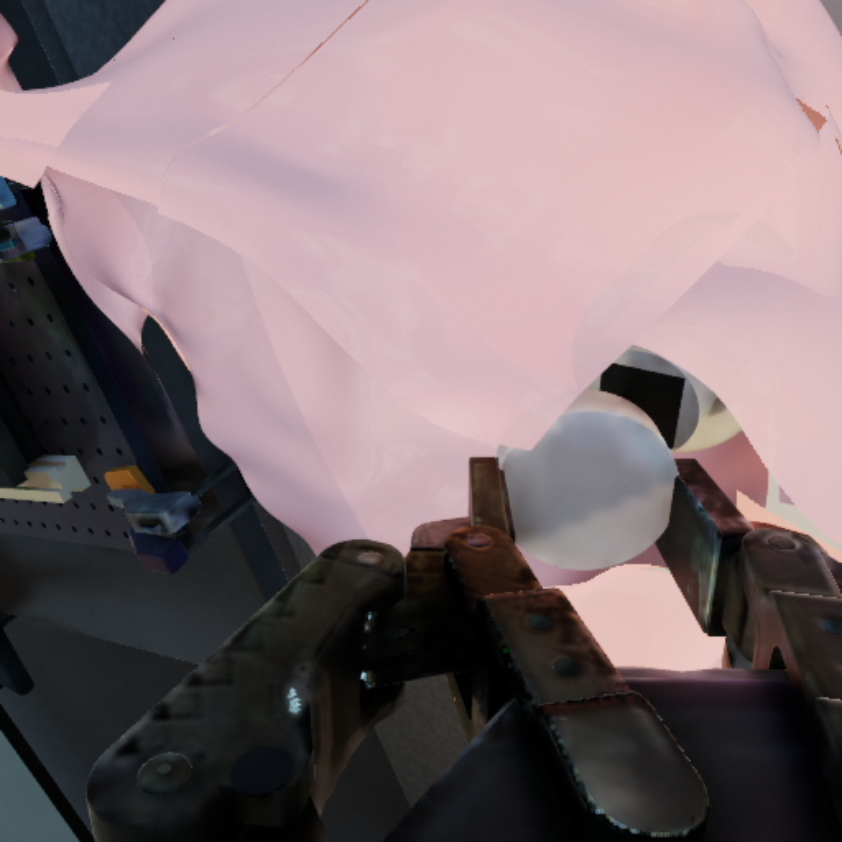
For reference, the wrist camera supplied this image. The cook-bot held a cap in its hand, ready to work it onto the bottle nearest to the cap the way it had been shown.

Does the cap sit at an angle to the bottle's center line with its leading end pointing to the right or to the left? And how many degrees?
left, 20.7°
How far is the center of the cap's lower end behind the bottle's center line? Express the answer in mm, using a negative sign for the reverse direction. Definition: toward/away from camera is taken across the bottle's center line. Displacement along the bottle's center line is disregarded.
+2.4
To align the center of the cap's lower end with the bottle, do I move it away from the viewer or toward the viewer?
toward
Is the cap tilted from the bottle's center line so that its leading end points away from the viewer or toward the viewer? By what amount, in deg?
away, 18.7°
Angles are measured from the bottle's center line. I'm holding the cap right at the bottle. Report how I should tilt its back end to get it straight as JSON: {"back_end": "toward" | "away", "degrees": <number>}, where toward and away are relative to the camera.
{"back_end": "away", "degrees": 18.7}
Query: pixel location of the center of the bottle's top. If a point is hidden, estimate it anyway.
(637,405)
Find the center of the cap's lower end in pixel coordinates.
(579,469)
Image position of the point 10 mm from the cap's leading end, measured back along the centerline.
(585,490)
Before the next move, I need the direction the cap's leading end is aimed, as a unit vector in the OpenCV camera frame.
[0.08, -0.39, 0.92]
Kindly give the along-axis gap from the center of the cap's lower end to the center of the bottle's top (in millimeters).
32.6 mm
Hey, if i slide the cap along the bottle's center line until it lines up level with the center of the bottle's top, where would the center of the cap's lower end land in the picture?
(623,405)
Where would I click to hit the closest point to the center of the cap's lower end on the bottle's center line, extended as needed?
(595,469)
